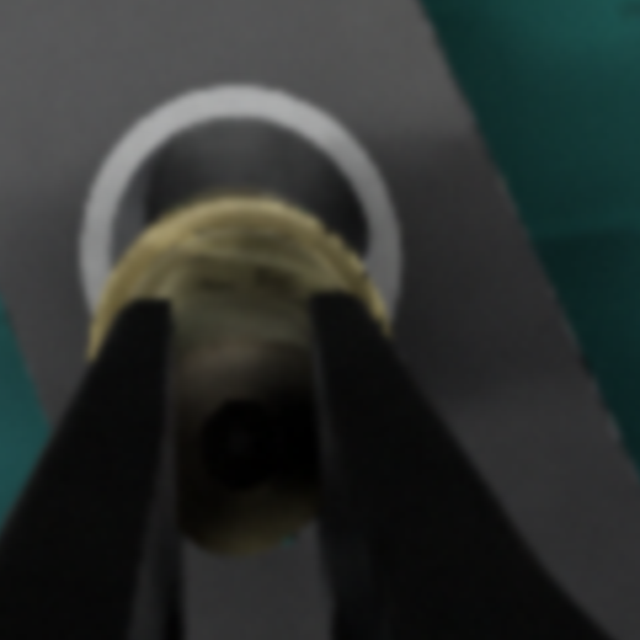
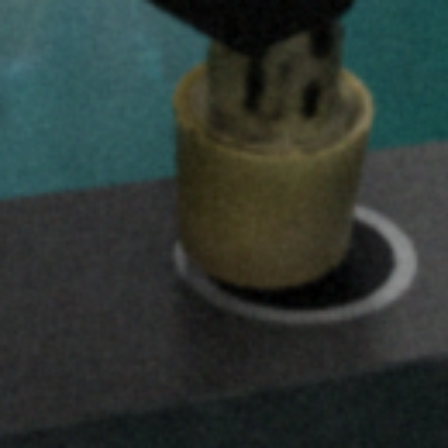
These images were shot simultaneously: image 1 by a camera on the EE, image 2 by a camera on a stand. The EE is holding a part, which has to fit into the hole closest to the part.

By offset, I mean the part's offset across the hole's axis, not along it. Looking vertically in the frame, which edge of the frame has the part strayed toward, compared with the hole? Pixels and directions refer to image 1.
The bottom edge
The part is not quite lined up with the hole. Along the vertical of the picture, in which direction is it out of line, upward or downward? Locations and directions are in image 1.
Downward
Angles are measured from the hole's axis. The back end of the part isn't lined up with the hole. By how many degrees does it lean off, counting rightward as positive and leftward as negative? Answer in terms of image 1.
+5°
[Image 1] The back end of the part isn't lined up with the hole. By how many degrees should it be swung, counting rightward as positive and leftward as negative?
-5°
